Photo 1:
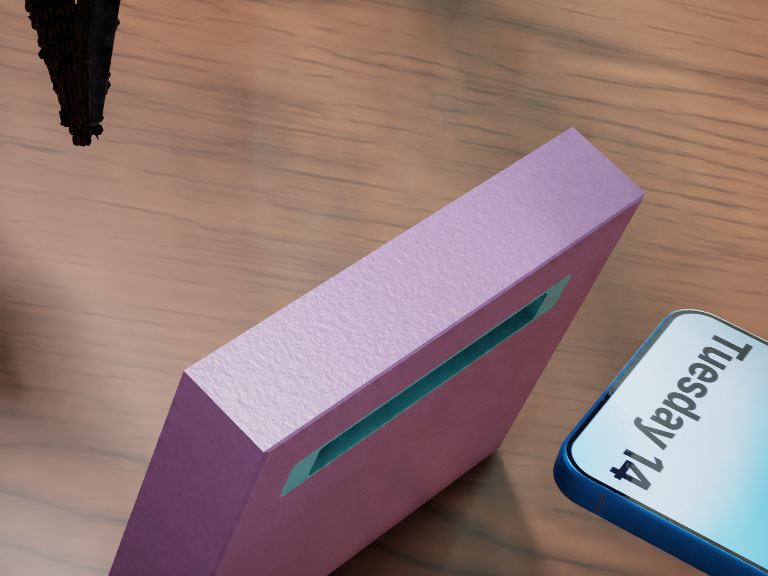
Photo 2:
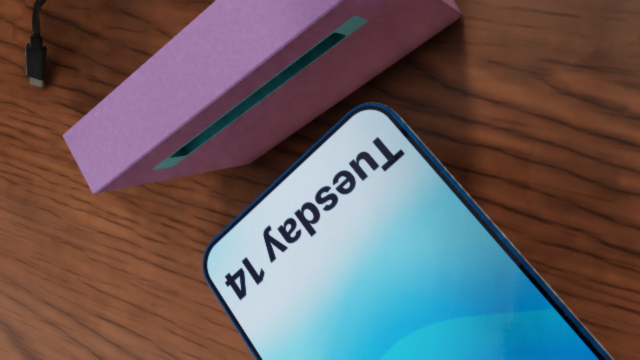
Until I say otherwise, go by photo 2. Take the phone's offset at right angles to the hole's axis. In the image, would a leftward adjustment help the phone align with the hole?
No
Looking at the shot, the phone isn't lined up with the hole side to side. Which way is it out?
Left
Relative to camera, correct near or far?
Far
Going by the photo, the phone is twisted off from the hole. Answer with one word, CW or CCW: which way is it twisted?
CW
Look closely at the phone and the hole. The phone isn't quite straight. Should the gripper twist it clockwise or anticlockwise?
anticlockwise
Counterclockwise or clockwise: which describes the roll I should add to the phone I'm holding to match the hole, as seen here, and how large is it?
Counterclockwise, 9°.
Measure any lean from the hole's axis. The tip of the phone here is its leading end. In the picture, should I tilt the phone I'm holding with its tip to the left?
No
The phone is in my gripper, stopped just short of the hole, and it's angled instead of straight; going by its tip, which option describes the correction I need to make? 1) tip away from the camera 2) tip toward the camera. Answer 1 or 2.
2
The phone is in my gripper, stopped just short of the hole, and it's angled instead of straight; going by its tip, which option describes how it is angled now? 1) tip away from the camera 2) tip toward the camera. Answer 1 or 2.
1
